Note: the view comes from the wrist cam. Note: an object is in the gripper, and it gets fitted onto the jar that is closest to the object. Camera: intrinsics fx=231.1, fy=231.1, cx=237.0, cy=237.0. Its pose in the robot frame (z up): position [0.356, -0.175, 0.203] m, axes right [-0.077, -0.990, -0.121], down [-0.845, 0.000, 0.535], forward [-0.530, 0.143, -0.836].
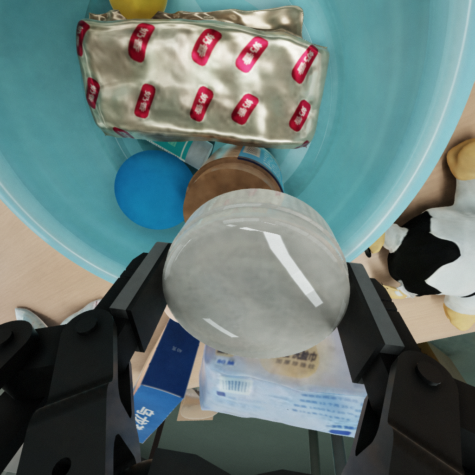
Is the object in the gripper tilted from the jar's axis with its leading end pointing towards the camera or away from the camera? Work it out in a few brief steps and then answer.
If it were straight, the object would be seen about 39° from end-on
It's seen about 37° from end-on
Its back end leans 39 - 37 = 2° towards the camera, so its leading end points away from the camera
Final answer: away

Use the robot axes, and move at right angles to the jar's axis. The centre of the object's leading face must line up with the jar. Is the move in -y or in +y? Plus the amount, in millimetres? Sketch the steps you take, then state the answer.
Move right ≈ -16.6 mm, along [-0.23, -0.97, 0.00]
Move away from the camera ≈ 4.9 mm, along [-0.97, 0.23, 0.00]
y: -16.6 × -0.97 + 4.9 × 0.23 = 17.2 mm
Final answer: +y, 17.2 mm

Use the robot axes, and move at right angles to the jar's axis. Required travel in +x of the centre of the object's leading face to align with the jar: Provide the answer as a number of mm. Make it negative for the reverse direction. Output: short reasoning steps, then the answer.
Move right ≈ -16.6 mm, along [-0.23, -0.97, 0.00]
Move away from the camera ≈ 4.9 mm, along [-0.97, 0.23, 0.00]
x: -16.6 × -0.23 + 4.9 × -0.97 = -0.9 mm
Final answer: -0.9

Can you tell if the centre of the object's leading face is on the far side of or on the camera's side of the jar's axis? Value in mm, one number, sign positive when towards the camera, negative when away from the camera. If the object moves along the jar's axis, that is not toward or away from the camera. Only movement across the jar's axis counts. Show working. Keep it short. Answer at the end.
Leading end at (254, 264), jar at (231, 218)
Gap along the axis ≈ 46.1 mm
Pushed straight on, it lands at (259, 216)
Its miss has a component of 7.1 px towards the camera
Scale that way ≈ 1.43 px/mm
Offset = 7.1 / 1.43 = 5.0 mm
Final answer: +5.0

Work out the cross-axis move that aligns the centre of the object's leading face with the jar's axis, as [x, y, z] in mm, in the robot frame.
[-0.9, 17.3, 0.0]

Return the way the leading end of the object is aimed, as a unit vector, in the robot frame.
[-0.05, 0.01, -1.00]

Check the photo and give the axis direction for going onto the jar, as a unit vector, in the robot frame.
[0.00, 0.00, -1.00]

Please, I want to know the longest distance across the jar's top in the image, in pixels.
100 px

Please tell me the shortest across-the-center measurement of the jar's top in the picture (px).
87 px

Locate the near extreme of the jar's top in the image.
(239, 169)

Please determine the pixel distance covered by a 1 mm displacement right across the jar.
1.6

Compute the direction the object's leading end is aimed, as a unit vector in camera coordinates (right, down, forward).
[0.12, -0.50, 0.86]

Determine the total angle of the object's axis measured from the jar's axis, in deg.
3 degrees
